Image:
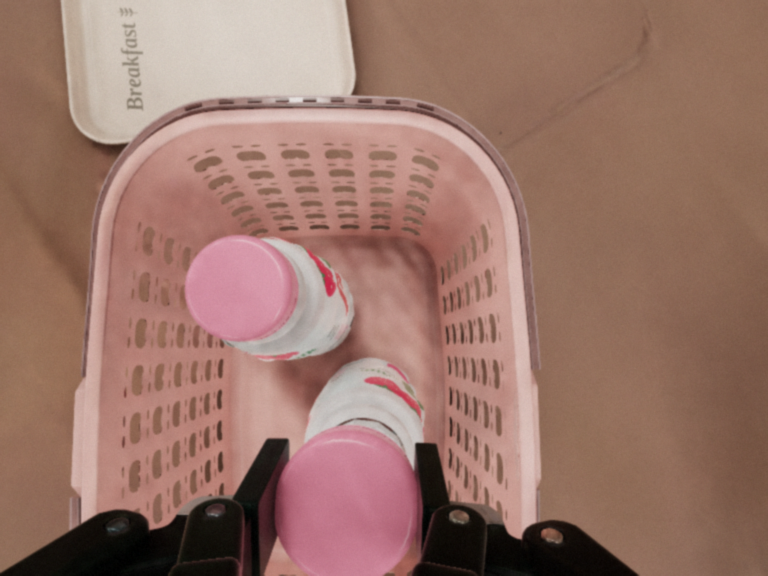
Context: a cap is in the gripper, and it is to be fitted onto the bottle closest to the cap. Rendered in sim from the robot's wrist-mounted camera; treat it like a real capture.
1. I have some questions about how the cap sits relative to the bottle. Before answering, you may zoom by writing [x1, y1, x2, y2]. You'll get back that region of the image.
[240, 326, 490, 576]
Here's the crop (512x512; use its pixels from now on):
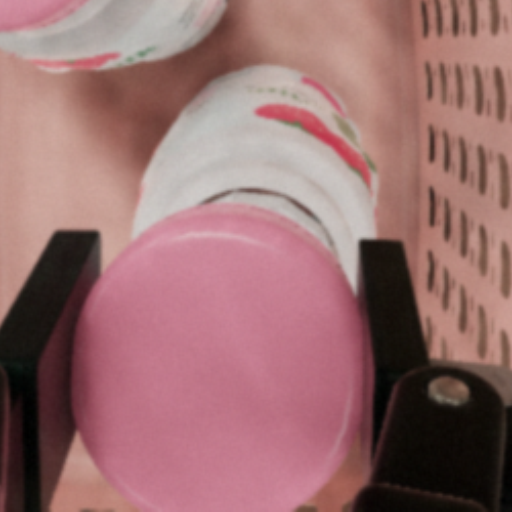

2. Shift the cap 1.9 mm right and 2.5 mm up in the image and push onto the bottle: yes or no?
No. That move goes the wrong way. Swing the cap's back end 4 degrees down in the image, pivoting on its leading end. Shift the cap 1.9 mm right and 2.5 mm down in the image. Then guide it straight on.
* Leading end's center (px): (225, 345)
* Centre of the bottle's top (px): (247, 303)
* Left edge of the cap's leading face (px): (86, 345)
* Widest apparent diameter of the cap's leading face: 292 px
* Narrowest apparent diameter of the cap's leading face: 275 px
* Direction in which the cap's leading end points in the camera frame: [-0.01, 0.17, 0.99]

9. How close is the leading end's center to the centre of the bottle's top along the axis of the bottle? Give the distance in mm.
Can't tell exactly from nearly end-on: probably 21 to 42 mm. A side view would settle it.
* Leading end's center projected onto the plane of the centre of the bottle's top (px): (236, 288)
